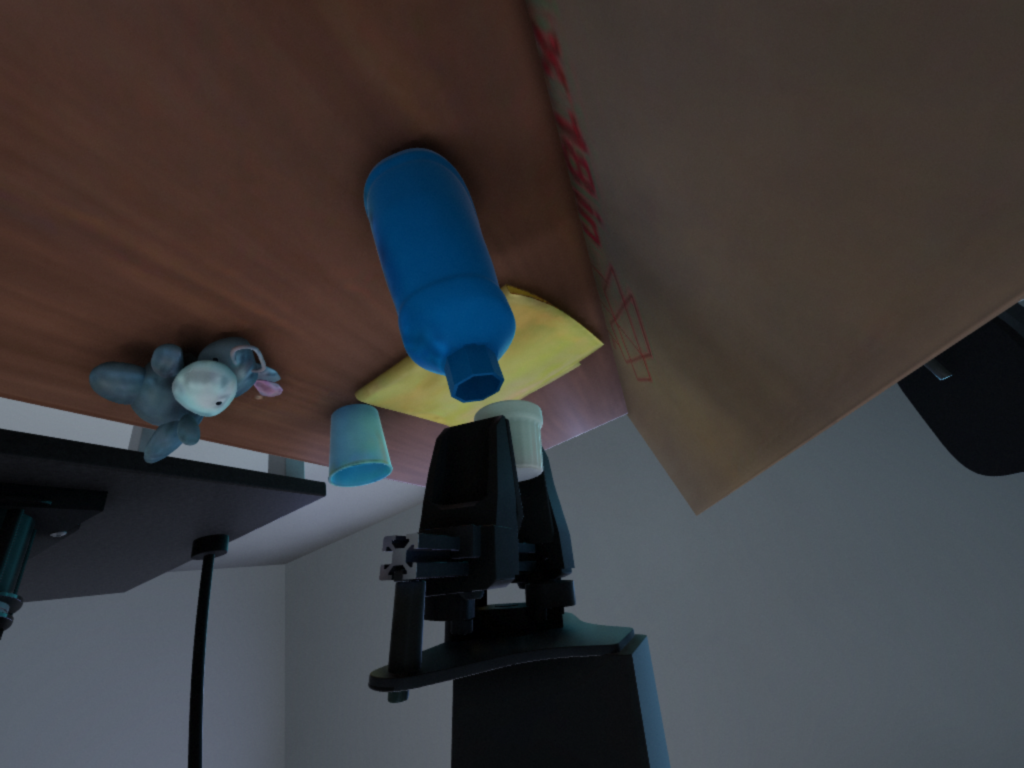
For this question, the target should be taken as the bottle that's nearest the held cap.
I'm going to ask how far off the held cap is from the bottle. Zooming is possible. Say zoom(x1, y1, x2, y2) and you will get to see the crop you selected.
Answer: zoom(410, 300, 580, 470)
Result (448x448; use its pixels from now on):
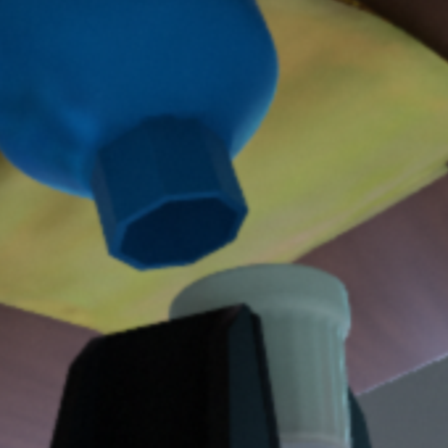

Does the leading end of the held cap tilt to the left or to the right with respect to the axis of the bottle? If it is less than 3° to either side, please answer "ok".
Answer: Right

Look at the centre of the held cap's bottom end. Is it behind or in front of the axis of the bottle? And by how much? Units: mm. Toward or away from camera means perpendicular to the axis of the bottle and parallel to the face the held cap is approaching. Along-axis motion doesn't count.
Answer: Behind, 8.7 mm

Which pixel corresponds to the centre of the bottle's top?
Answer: (178, 232)

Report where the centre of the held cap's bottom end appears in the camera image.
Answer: (257, 300)

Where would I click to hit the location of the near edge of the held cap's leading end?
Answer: (246, 261)

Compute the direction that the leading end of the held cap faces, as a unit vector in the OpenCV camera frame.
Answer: [-0.11, -0.87, 0.49]

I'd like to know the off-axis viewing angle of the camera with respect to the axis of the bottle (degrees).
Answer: 60°

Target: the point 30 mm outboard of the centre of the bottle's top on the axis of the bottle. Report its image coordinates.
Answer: (239, 429)

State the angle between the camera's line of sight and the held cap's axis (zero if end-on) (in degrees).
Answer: 66°

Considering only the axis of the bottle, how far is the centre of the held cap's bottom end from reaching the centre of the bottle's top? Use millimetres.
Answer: 9.9 mm

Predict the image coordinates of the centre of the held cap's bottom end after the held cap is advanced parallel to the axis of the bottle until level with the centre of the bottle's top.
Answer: (237, 243)
